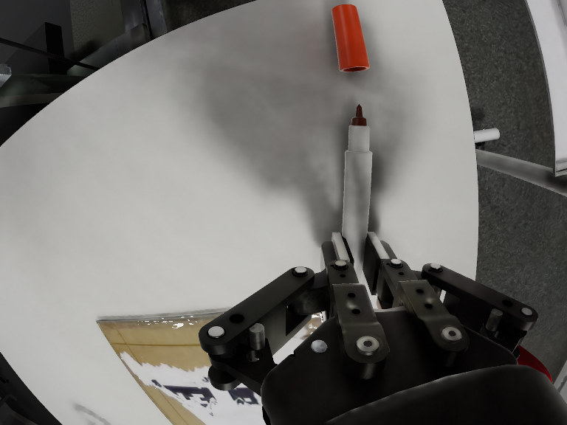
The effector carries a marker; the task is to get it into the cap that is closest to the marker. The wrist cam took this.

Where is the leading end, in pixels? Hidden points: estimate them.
[359, 103]

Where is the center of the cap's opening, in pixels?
[354, 69]

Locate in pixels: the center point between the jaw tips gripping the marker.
[352, 246]

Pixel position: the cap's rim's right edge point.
[366, 68]

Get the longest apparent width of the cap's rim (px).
22

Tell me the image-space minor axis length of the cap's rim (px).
4

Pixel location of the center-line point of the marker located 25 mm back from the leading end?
[358, 149]

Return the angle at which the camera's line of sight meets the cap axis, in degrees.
80

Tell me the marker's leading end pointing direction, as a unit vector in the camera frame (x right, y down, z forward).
[-0.02, -0.95, -0.30]

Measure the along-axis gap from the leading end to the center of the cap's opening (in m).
0.0189

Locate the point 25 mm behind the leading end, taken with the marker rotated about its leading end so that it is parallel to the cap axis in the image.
[364, 149]

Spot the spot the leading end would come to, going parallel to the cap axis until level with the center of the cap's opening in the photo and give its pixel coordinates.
[354, 70]

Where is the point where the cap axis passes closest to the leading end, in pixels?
[359, 103]

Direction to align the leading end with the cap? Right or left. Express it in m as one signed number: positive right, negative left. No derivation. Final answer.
0.0002

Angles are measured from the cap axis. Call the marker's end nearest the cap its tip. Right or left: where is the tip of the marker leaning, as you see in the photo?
right

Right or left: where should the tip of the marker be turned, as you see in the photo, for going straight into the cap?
left

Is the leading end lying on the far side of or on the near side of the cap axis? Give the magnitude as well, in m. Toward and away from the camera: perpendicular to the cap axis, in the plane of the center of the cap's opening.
Hard to tell from this view: somewhere between 0.0080 m to the near side and 0.0060 m to the far side. I'd look again from closer, or from another side.

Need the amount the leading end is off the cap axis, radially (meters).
0.0018
